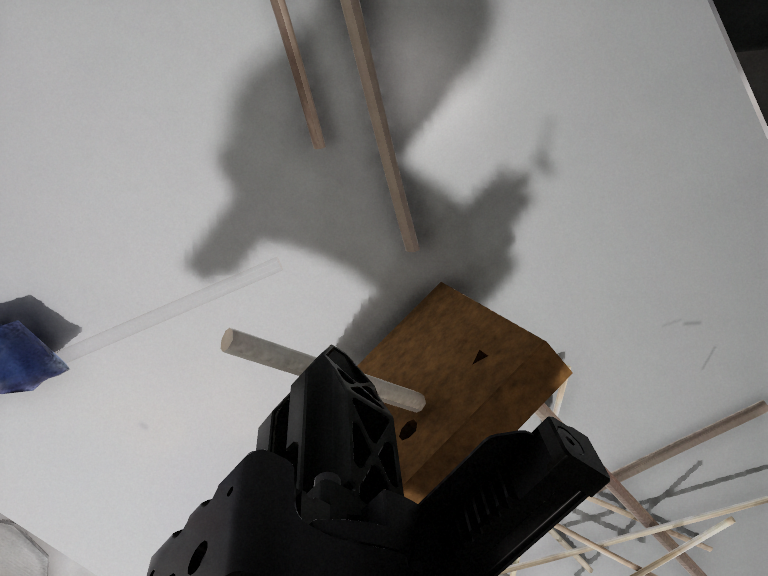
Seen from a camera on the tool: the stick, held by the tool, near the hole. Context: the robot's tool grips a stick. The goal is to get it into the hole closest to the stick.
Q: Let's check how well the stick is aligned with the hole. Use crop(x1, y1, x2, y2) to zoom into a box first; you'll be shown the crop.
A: crop(330, 320, 490, 480)
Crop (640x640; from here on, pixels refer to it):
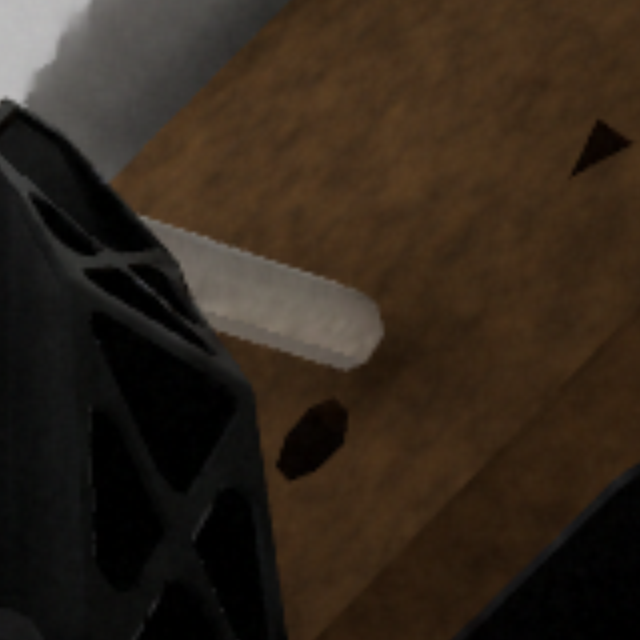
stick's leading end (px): (354, 330)
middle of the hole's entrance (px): (312, 439)
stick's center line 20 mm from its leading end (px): (199, 280)
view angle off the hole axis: 57 degrees
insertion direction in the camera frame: [0.63, 0.67, 0.39]
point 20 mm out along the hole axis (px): (167, 301)
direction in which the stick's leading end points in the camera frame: [0.69, 0.33, 0.65]
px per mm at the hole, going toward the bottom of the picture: 11.5
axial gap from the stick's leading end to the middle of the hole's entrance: 2 mm
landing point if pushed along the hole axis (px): (367, 343)
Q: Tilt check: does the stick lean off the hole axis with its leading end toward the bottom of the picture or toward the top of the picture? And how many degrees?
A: up, 18 degrees
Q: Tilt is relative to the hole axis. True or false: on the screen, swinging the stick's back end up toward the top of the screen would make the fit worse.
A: False
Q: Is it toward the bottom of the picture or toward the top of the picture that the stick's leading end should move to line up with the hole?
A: down
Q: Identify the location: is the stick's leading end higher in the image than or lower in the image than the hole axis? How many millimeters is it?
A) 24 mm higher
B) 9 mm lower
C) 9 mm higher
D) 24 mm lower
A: C
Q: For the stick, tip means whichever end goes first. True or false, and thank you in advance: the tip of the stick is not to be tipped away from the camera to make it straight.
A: True
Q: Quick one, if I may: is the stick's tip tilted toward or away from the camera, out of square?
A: Away
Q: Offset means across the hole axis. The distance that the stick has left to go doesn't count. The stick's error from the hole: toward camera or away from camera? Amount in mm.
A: Away from camera, 4 mm.
